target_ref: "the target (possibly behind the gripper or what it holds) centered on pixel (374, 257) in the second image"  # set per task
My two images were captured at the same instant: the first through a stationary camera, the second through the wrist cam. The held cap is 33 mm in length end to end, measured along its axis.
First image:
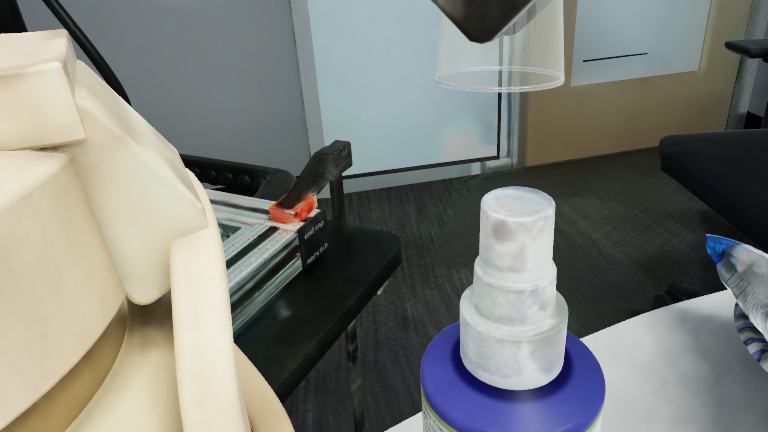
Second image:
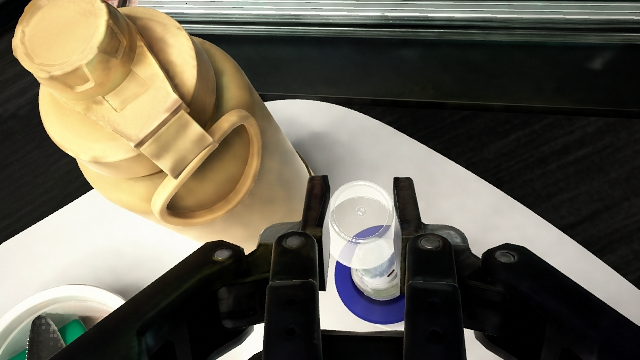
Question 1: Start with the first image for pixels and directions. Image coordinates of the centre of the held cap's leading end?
[498, 80]
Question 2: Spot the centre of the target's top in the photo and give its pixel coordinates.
[518, 201]
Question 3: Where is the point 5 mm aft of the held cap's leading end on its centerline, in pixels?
[499, 56]
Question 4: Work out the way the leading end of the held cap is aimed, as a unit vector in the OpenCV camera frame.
[0.03, 0.92, 0.38]
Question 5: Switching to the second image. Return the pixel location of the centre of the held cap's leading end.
[361, 231]
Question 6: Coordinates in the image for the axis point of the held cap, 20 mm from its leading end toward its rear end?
[361, 220]
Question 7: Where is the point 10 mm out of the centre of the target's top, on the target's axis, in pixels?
[372, 253]
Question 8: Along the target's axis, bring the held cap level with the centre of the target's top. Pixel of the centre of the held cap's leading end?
[368, 245]
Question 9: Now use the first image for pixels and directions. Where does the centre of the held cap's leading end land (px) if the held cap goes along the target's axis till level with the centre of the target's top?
[495, 203]
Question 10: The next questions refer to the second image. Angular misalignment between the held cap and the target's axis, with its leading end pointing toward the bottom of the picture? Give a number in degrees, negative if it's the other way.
0
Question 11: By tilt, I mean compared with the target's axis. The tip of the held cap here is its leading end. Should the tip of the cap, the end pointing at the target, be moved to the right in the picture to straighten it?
Yes
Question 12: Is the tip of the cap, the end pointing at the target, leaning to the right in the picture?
No
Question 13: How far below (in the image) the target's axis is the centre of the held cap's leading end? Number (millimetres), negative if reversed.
-5.1
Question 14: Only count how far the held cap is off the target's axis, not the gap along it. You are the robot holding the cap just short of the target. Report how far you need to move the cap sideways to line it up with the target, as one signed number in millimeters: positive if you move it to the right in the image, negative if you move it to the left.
+2.2 mm
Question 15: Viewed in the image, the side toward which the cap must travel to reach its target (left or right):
Right
